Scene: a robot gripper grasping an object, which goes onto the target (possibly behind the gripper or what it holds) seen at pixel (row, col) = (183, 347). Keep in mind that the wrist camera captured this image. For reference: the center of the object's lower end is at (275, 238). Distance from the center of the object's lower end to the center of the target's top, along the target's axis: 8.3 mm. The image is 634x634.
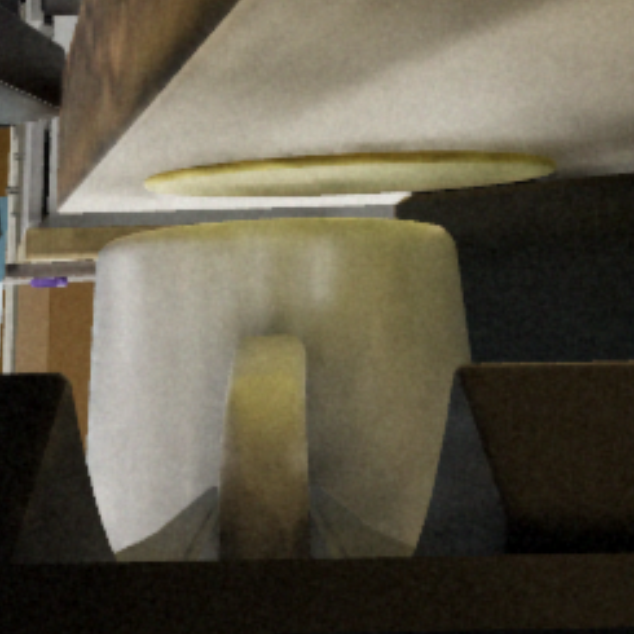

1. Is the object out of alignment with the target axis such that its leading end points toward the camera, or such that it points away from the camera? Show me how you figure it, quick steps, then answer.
If it were straight, the object would be seen about 89° from end-on
It's seen about 84° from end-on
Its tail end leans 89 - 84 = 5° toward the camera, so its leading end points away from the camera
Final answer: Away

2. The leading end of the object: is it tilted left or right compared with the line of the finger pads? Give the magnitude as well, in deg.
Left, 1°

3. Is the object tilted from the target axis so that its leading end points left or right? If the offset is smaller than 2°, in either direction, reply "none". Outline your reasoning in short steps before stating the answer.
Leading end at (275, 238)
50 mm back along its center line: (287, 507)
If it were straight, that would be at (286, 503)
The difference has a component of 1.3 px right
At about 5.18 px/mm, that's 1.3 / 5.18 = 0.3 mm
Its tail end leans asin(0.3 / 50) = 0° that way
Final answer: none

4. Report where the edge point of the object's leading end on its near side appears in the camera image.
(267, 217)

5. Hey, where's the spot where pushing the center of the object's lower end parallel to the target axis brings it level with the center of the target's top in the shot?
(273, 197)

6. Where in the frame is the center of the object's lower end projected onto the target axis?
(349, 231)

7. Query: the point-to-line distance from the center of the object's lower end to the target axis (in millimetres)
34.1 mm

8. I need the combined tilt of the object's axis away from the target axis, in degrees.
4°
